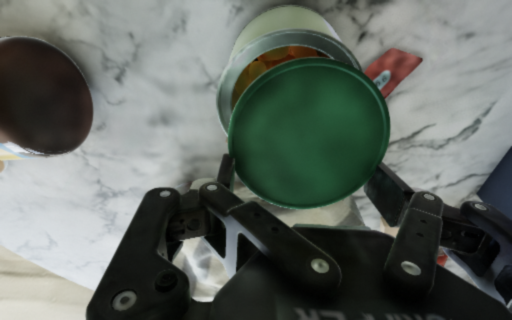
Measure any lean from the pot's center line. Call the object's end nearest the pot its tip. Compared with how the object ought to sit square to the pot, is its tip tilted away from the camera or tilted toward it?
Away from the camera
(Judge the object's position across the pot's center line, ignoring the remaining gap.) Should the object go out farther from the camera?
No
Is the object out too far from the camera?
Yes
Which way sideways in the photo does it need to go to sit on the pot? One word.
left
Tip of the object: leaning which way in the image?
Left
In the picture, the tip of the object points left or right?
left
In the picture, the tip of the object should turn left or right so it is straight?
right
